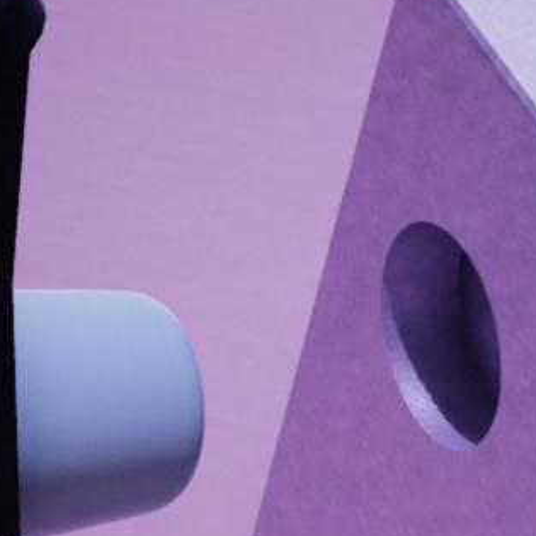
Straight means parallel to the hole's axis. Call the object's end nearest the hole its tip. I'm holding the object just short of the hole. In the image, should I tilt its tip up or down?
Up
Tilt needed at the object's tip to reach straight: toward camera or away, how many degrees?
Toward, 8°
